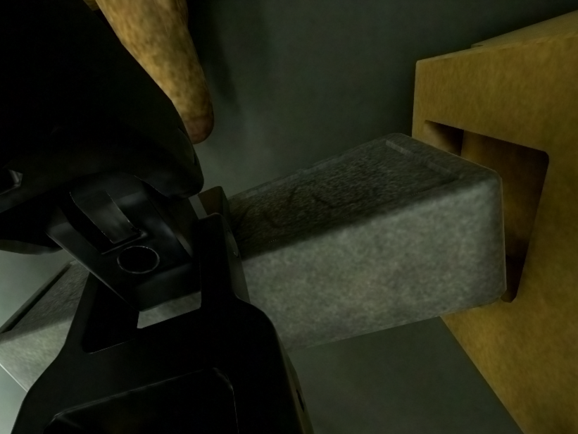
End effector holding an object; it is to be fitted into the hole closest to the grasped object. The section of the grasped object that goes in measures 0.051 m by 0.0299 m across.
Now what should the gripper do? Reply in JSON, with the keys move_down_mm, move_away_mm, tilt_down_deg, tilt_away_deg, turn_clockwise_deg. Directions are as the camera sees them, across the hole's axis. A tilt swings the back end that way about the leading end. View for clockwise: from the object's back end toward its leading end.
{"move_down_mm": 0.0, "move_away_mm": 5.9, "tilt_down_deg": -12, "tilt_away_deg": -2, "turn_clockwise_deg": -2}
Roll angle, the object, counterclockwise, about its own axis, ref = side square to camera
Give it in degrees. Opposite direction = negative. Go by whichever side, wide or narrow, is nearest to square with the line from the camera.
-27
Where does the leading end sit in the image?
(445, 199)
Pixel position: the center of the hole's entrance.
(460, 197)
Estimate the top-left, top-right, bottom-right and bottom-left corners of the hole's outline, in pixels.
(424, 119), (552, 147), (512, 311), (416, 221)
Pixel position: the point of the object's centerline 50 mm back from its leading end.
(257, 261)
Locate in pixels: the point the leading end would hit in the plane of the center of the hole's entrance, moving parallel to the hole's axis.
(471, 196)
